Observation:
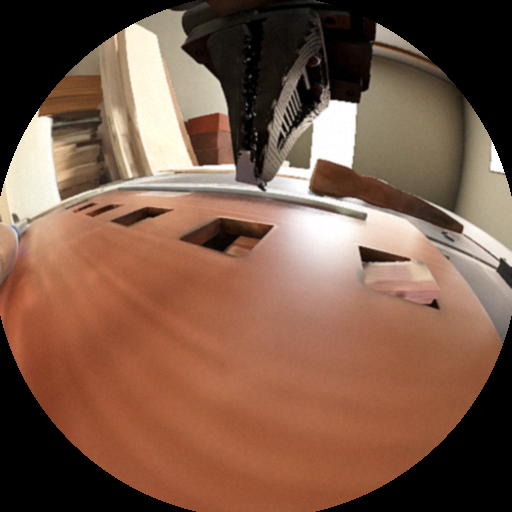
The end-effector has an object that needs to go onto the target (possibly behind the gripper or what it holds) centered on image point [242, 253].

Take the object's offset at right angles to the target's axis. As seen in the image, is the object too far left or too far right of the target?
Too far right

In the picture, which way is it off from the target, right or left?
right

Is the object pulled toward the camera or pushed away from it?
pushed

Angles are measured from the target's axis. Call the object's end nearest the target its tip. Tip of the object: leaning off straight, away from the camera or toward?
Toward

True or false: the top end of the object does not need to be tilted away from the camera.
True

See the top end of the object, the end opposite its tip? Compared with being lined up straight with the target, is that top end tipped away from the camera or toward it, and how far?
Away from the camera, 10 degrees.

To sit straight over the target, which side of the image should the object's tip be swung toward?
Right
